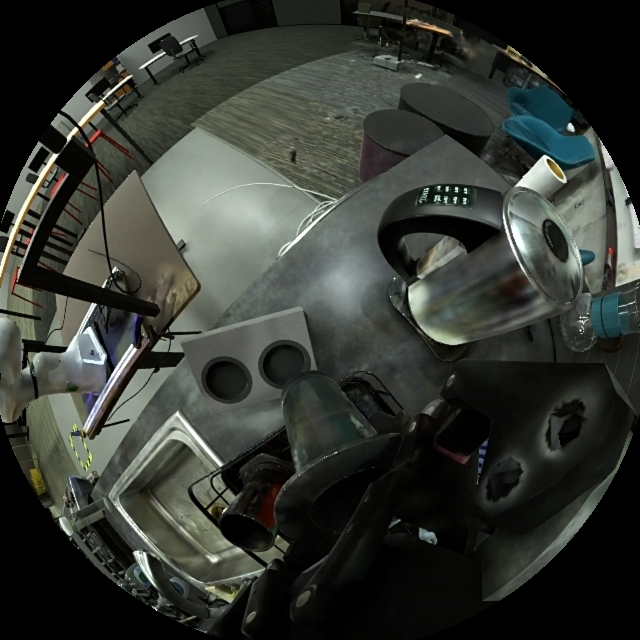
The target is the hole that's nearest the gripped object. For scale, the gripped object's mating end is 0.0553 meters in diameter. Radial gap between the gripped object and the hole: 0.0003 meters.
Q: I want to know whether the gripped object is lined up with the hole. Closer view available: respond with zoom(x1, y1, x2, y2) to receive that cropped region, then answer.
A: zoom(210, 310, 470, 570)
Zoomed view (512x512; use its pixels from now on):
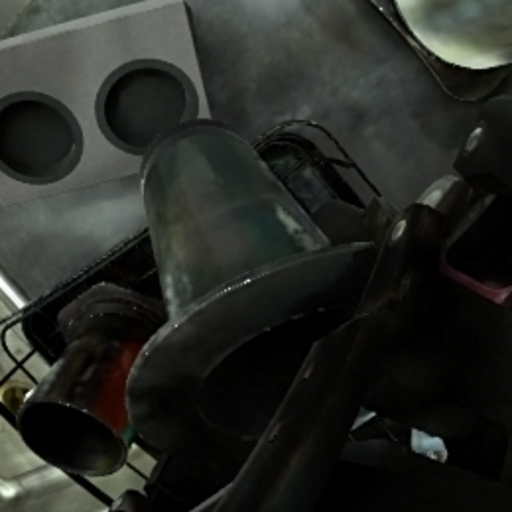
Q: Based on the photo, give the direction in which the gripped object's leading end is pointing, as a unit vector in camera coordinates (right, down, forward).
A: [-0.23, -0.12, 0.97]
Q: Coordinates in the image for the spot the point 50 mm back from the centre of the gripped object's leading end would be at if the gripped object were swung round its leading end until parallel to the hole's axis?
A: (228, 242)
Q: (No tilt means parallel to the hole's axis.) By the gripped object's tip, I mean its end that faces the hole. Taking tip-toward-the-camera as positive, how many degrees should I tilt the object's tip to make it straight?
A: 6 degrees
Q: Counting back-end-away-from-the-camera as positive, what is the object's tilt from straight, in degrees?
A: -6 degrees
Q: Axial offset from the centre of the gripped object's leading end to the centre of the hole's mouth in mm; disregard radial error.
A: Hard to tell from this far: roughly 80 to 110 mm. A closer look would settle it.
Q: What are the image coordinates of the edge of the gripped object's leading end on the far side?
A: (215, 220)
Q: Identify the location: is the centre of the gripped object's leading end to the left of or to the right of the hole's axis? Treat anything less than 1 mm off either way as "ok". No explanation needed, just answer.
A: right
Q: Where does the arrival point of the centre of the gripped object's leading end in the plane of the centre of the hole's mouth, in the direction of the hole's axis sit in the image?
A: (168, 101)
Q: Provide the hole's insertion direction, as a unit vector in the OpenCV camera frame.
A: [-0.25, -0.21, 0.95]
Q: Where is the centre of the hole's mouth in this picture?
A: (147, 109)
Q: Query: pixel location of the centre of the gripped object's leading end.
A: (198, 174)
